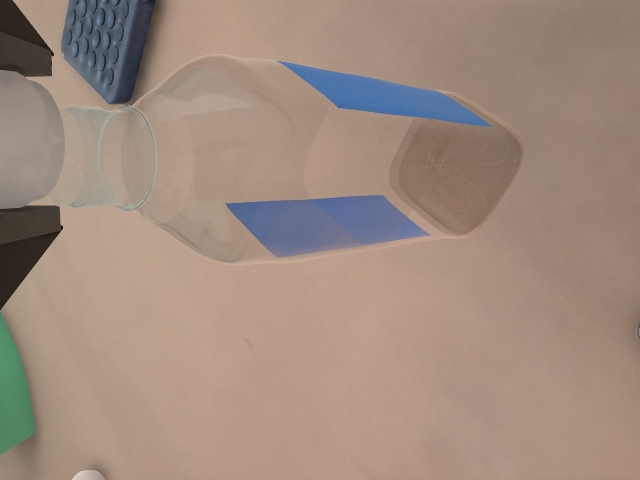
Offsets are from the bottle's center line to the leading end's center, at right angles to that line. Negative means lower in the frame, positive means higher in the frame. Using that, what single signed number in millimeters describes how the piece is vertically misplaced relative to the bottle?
+3.9 mm

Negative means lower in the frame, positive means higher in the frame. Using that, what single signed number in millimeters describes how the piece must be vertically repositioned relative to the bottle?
-3.9 mm

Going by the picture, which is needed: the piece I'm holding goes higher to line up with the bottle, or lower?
lower

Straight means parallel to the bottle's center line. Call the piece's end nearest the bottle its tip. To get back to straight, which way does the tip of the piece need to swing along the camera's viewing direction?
Toward the camera

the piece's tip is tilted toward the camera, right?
no

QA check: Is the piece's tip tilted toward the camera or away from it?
The tip is tilted 8° away from the camera.
